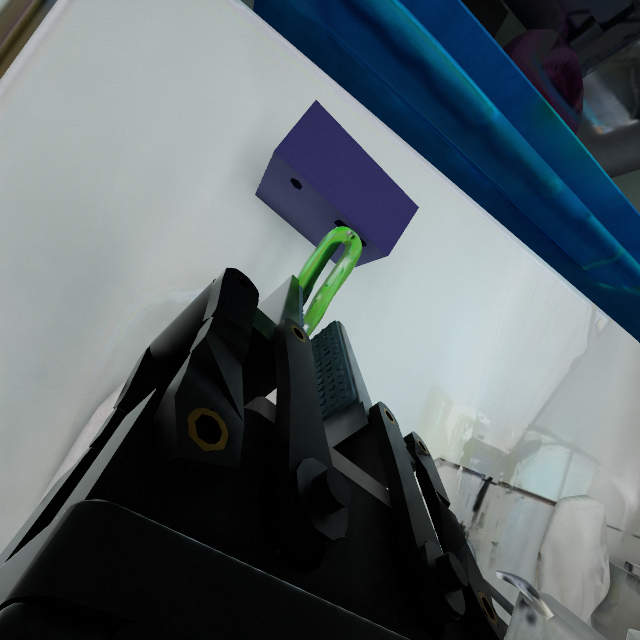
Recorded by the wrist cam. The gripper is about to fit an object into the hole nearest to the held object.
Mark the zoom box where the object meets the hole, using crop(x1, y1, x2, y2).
crop(270, 140, 460, 330)
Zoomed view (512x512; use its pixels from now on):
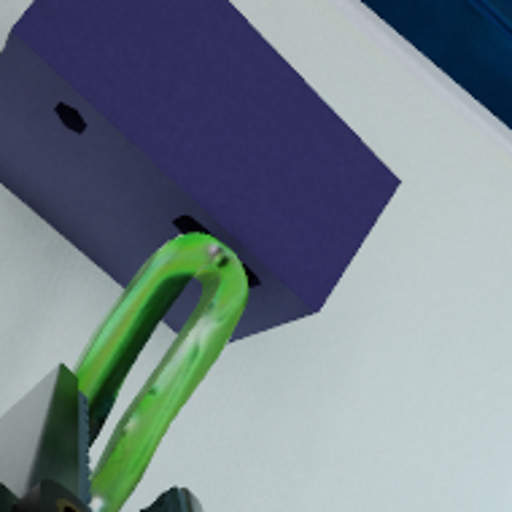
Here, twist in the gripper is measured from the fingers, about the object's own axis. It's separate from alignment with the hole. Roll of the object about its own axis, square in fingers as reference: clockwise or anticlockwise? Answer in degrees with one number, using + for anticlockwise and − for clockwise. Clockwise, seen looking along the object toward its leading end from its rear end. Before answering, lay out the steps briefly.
Across its leading end, its midline runs from [199, 233] to [239, 267]
Square in the fingers, that would run from [201, 231] to [237, 268]
So it's rolled about 10° anticlockwise
Final answer: 10
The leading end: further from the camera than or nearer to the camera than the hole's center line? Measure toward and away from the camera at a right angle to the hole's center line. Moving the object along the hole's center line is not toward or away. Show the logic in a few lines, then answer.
Leading end at [219, 250], hole at [217, 252]
Gap along the axis ≈ 6.3 mm
Pushed straight in, it lands at [234, 228]
Its miss has a component of 29.8 px nearer to the camera
Scale that way ≈ 2.34 px/mm
Offset = 29.8 / 2.34 = 12.7 mm
Final answer: Nearer
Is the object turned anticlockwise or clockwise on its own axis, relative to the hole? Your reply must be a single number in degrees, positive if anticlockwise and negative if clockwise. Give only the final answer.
4
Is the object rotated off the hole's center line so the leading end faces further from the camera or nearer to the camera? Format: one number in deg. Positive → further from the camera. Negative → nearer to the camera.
3
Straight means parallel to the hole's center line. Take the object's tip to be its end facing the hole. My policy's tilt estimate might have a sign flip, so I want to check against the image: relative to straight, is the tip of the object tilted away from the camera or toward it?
The tip is tilted away from the camera.
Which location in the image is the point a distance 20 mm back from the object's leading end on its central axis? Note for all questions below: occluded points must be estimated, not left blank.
[172, 322]
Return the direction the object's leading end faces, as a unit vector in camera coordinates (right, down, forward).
[0.51, -0.82, 0.27]
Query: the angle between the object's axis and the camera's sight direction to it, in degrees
58
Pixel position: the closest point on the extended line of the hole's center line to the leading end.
[203, 273]
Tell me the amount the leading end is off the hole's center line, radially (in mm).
12.7
